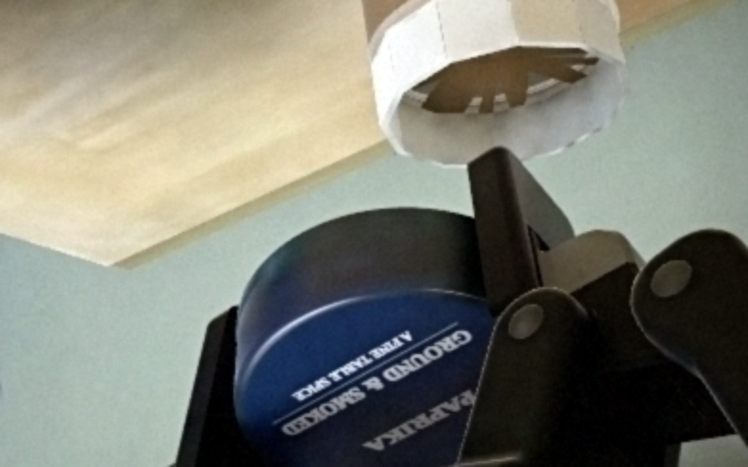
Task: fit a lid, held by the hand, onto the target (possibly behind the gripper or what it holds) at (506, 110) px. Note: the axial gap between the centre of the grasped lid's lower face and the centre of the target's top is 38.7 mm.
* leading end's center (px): (399, 327)
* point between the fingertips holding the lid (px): (385, 257)
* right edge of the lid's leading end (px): (561, 305)
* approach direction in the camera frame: [-0.12, -0.86, 0.49]
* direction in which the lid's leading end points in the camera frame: [-0.03, -0.60, 0.80]
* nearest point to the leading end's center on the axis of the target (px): (549, 315)
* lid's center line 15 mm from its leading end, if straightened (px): (412, 420)
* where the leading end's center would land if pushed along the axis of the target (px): (370, 118)

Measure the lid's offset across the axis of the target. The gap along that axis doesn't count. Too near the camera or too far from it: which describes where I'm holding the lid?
Too near the camera.

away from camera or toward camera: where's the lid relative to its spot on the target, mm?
toward camera, 6 mm

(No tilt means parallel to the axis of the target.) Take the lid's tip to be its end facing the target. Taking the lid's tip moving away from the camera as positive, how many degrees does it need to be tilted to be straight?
-24°

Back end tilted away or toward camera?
toward

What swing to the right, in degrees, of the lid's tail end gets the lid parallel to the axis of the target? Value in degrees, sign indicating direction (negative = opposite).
2

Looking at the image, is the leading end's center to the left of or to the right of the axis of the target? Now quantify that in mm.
left, 24 mm

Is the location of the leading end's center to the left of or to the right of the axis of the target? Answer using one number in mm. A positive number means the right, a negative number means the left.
-24
